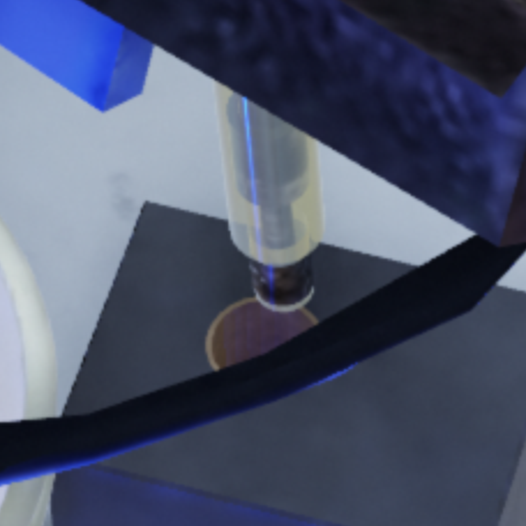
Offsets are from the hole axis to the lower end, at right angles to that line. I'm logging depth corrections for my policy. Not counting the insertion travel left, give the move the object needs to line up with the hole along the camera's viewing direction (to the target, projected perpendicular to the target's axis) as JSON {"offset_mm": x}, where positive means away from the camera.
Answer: {"offset_mm": -5.6}

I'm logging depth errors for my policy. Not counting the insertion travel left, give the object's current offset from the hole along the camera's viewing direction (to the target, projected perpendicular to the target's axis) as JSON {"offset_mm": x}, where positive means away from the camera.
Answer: {"offset_mm": 5.6}

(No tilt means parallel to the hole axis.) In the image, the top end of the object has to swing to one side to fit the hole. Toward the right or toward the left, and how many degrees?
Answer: Toward the right, 3°

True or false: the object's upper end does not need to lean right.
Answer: false

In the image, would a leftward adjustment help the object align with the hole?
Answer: Yes

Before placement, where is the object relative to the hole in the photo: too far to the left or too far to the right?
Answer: It's too far to the right.

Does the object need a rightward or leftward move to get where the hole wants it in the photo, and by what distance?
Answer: Leftward, 2.1 mm
